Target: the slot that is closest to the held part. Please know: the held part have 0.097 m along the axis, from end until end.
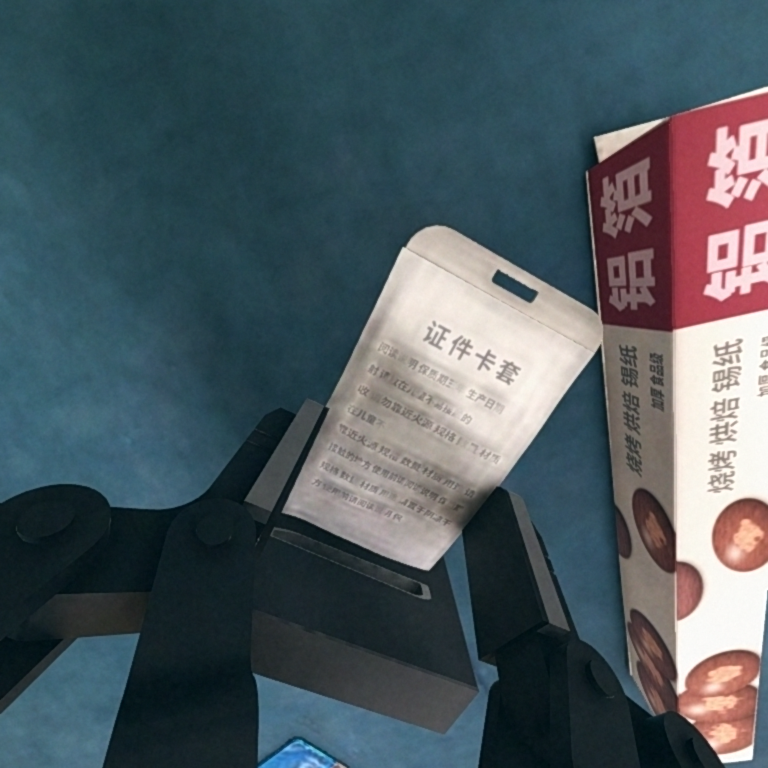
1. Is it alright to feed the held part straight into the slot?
No. Tilt the held part's rear end 5° away from the viewer, pivoting on its leading end. Shift the held part 1.8 mm to the right and 5.9 mm away from the viewer. Then push it straight in.

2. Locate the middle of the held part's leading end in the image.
(356, 542)

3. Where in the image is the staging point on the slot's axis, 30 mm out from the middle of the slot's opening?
(388, 497)

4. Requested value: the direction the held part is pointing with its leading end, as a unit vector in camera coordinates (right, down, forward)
[-0.44, 0.84, 0.31]

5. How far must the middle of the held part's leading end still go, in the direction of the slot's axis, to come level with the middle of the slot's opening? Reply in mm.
12.8 mm

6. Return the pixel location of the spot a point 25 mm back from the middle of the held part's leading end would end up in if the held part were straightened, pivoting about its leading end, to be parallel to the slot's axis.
(390, 483)

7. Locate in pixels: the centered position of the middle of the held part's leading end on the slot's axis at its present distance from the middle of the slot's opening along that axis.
(366, 535)

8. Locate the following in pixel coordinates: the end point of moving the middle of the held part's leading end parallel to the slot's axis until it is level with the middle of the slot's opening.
(339, 570)
